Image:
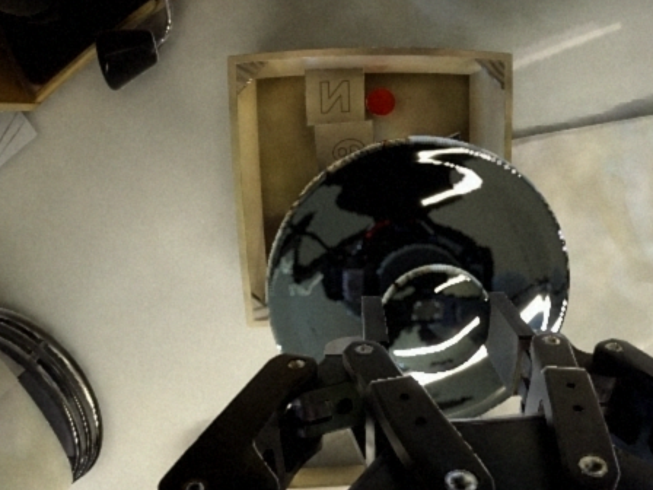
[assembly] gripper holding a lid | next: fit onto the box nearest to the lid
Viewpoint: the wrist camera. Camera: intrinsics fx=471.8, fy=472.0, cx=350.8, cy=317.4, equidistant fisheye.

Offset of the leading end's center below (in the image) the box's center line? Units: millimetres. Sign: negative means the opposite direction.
39.7
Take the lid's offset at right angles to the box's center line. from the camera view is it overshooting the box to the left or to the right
to the right
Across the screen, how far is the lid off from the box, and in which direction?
16.5 mm to the right
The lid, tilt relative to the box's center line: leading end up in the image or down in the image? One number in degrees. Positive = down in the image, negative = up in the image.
1
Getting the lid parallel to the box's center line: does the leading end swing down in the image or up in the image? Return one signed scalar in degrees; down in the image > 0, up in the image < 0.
-1
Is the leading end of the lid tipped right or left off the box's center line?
right
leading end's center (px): (419, 288)
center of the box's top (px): (376, 188)
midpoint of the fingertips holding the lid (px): (430, 319)
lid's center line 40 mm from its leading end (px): (436, 323)
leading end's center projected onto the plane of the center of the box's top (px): (409, 271)
